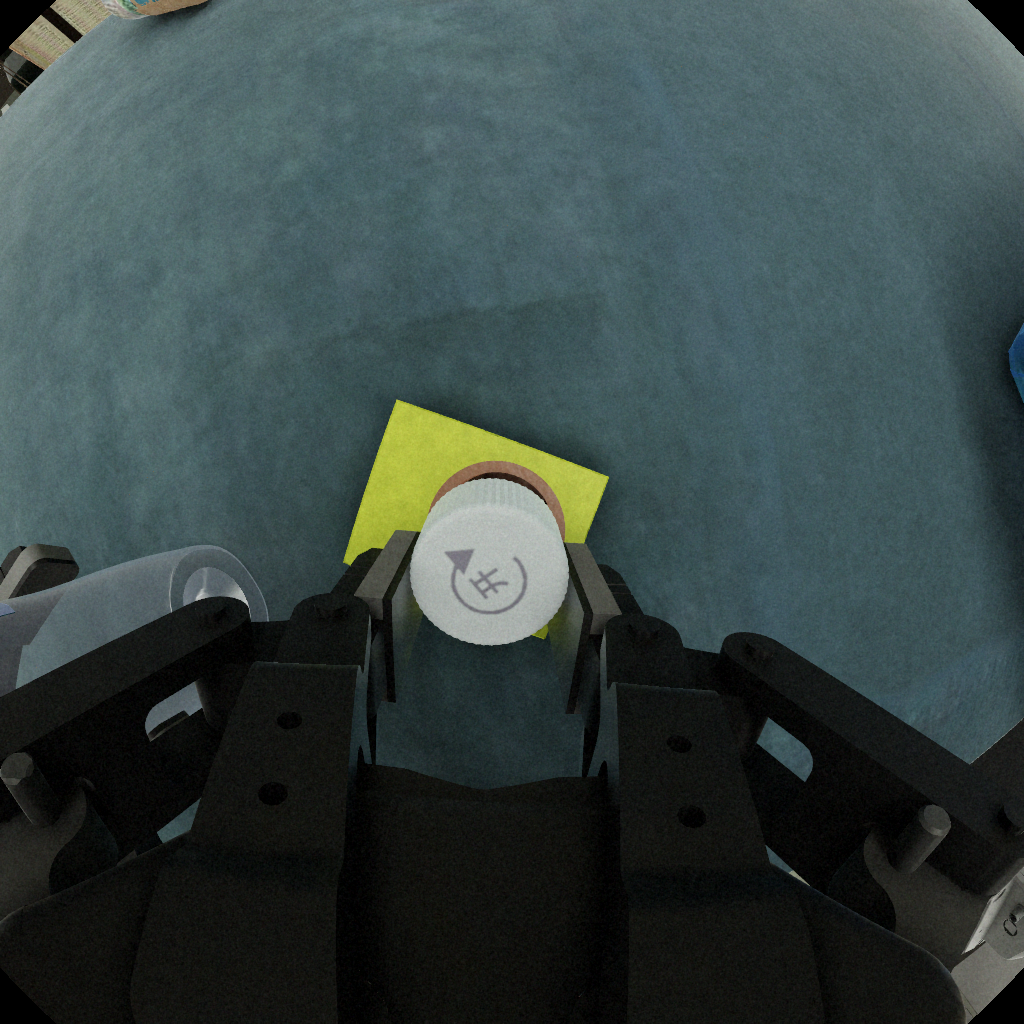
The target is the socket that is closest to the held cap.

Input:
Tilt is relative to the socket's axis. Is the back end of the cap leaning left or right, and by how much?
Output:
Right, 3°

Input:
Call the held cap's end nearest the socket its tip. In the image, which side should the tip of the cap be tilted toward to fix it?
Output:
Right

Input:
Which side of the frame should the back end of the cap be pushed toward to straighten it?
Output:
Left

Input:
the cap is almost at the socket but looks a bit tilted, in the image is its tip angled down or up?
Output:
its tip is angled up.

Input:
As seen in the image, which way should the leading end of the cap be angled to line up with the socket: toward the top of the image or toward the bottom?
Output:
bottom

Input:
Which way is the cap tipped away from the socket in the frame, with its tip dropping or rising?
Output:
rising
